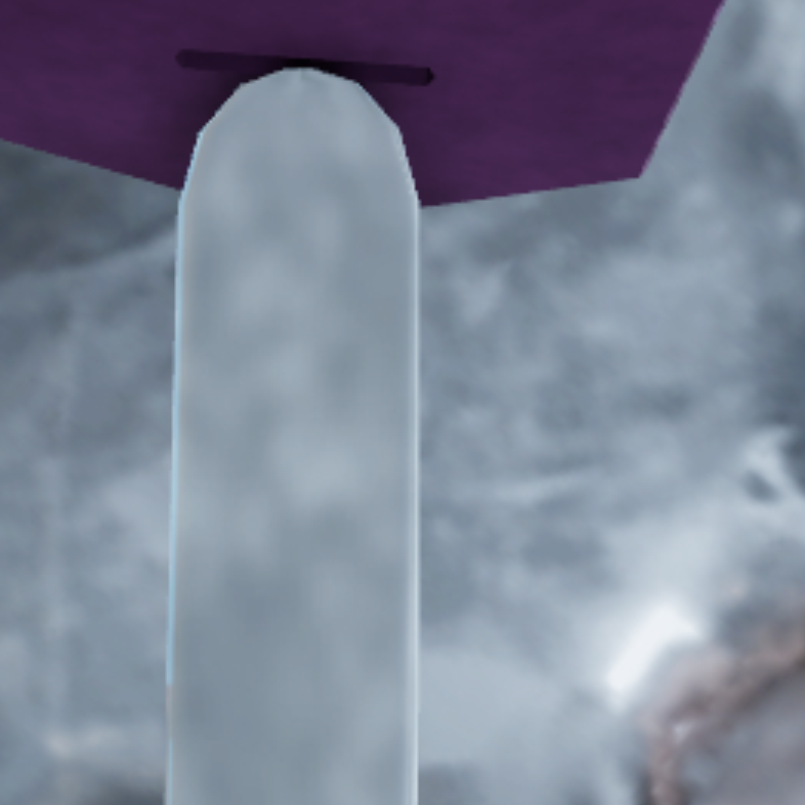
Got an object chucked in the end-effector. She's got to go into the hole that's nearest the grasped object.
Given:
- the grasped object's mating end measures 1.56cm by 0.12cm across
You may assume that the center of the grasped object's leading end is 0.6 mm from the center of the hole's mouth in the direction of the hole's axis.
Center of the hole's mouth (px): [304, 67]
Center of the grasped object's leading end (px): [299, 72]
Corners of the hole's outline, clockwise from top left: [172, 48], [437, 67], [433, 86], [175, 67]
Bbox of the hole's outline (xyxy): [172, 48, 437, 86]
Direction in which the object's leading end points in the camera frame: [0.01, -0.98, 0.18]
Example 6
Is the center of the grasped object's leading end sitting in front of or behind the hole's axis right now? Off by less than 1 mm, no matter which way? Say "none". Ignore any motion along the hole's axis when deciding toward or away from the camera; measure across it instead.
none
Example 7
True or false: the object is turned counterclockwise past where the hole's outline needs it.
True
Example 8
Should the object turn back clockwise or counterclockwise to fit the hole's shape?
clockwise
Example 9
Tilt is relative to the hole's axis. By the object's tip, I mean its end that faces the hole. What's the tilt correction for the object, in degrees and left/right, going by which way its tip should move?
3.6° right
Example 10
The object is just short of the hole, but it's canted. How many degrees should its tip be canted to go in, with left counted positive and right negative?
-3.6°
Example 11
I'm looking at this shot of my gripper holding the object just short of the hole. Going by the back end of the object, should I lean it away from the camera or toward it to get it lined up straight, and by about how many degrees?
Toward the camera, 3.1°
